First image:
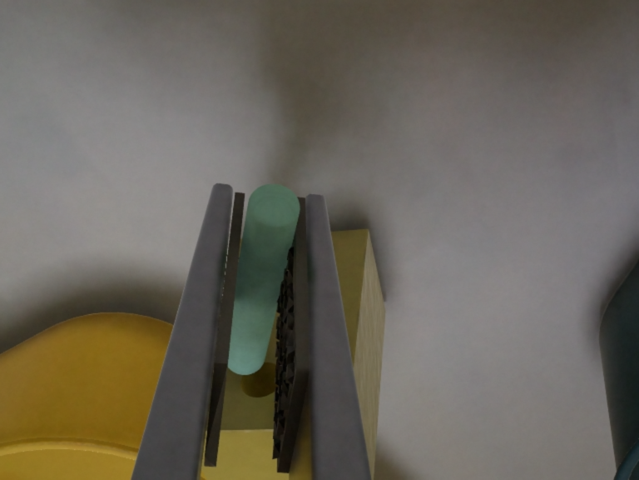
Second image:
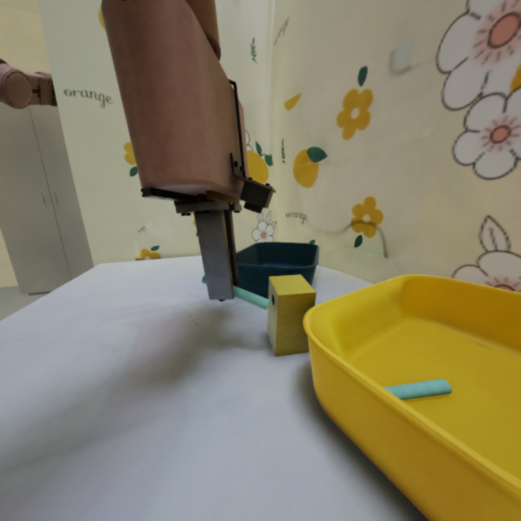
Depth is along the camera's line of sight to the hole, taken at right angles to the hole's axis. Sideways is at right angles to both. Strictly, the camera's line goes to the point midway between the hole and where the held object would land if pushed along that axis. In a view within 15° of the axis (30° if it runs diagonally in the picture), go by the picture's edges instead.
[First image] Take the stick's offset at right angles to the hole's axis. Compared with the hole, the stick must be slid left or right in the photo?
Right
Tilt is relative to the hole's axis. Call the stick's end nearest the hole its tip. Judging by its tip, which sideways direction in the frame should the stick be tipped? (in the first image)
Right
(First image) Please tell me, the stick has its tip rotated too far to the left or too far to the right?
Too far to the left.
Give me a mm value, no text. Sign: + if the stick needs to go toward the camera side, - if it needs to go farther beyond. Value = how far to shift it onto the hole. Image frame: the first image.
5
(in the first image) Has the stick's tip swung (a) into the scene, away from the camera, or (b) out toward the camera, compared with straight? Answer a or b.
a
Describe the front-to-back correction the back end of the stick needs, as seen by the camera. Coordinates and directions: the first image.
Leaning away from the camera
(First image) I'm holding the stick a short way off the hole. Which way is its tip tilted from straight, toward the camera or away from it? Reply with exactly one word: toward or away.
away
